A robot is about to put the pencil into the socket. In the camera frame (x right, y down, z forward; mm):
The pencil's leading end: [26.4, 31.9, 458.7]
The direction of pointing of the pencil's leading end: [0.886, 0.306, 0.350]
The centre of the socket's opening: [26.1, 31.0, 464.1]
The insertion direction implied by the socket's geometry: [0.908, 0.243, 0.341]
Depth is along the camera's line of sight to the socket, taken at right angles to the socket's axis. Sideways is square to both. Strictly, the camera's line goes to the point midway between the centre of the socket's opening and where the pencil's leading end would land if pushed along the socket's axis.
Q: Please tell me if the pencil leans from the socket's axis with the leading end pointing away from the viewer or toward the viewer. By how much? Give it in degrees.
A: away, 0.8°
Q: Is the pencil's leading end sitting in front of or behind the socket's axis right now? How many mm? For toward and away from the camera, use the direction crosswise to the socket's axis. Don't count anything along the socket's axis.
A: in front, 5.2 mm
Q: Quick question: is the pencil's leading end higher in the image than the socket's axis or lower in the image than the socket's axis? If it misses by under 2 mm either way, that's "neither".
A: neither
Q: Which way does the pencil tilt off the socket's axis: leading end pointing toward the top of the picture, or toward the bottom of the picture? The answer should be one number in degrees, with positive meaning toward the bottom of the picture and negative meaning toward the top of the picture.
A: 3.8
